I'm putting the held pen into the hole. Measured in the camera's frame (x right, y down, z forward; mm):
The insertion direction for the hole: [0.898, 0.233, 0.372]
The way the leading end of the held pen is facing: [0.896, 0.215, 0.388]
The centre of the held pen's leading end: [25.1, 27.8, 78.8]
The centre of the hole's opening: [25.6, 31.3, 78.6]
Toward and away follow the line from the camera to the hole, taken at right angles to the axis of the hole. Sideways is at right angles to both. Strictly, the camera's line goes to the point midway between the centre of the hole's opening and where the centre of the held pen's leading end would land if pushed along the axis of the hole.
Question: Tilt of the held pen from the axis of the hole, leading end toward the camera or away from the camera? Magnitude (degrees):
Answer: Away, 1 deg
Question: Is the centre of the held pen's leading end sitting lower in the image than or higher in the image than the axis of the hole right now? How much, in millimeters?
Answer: Higher, 3 mm
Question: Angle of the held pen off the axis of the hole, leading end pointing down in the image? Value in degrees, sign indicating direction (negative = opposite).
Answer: -1
